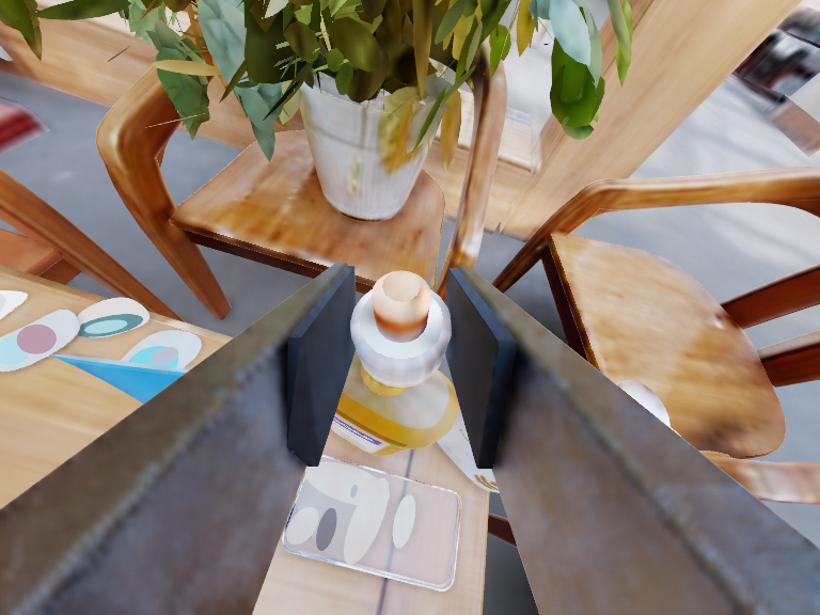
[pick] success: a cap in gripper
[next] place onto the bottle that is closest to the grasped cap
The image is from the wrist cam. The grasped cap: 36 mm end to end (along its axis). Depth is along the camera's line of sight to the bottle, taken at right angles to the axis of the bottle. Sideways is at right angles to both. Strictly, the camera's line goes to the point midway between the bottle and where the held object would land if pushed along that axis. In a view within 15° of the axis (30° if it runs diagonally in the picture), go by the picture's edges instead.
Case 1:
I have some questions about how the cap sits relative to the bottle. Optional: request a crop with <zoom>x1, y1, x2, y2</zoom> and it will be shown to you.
<zoom>320, 250, 500, 430</zoom>
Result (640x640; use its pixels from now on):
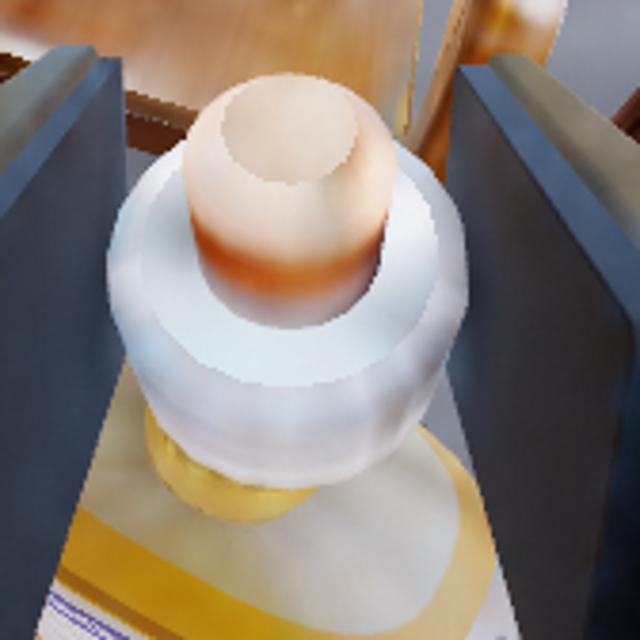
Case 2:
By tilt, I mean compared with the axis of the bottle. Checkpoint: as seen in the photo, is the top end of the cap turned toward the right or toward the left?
left
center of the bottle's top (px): (263, 380)
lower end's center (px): (289, 334)
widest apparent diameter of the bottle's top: 221 px
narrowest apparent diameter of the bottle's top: 207 px
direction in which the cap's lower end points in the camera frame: [-0.03, 0.51, 0.86]
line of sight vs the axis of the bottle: 21°
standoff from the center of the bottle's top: 14.6 mm
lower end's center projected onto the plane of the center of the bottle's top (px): (267, 382)
